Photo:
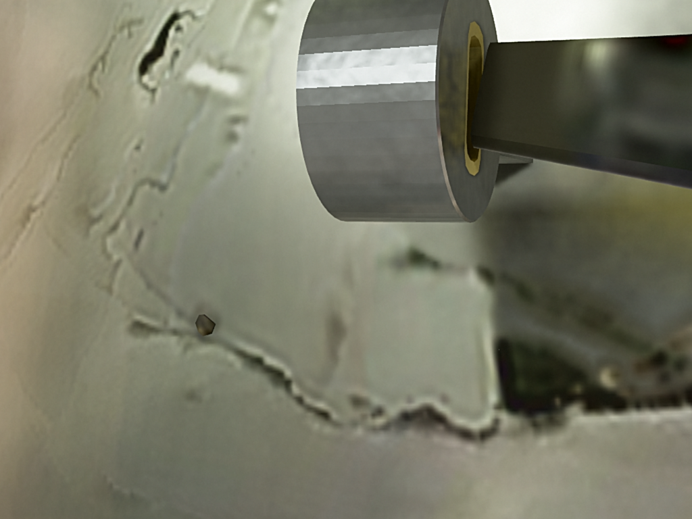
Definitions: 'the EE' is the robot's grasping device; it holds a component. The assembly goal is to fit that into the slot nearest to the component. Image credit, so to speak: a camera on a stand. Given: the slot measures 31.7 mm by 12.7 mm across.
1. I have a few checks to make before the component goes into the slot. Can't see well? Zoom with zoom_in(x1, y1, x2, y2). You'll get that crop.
zoom_in(362, 0, 692, 330)
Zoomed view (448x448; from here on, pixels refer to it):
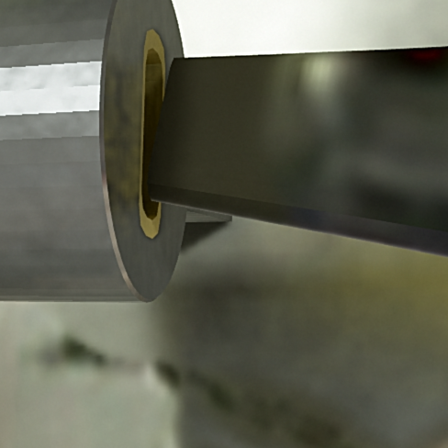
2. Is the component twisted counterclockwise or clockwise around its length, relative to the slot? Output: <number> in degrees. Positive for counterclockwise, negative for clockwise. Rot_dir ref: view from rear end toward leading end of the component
-16
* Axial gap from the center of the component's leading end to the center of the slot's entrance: 2.2 mm
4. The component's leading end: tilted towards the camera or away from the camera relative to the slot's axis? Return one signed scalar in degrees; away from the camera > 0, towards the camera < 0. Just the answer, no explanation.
-1
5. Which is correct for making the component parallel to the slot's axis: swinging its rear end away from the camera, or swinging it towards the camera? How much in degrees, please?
Towards, 1 deg
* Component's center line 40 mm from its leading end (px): [387, 145]
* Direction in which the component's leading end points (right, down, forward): [-0.92, -0.13, 0.36]
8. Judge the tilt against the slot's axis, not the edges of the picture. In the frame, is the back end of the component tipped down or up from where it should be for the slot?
down
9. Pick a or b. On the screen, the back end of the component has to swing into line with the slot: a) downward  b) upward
b
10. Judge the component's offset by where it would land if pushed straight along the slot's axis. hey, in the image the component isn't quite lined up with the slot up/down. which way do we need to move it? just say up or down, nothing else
down
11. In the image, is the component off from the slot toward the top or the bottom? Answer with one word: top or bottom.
top
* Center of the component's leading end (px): [164, 129]
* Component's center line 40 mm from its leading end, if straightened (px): [388, 118]
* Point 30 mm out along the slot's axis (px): [316, 127]
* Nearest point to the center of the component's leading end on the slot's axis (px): [163, 134]
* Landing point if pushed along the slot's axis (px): [152, 130]
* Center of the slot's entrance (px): [152, 134]
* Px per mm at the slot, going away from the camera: 1.4
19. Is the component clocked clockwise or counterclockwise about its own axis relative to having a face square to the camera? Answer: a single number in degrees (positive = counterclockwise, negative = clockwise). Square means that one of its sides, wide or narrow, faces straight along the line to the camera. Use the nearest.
-26
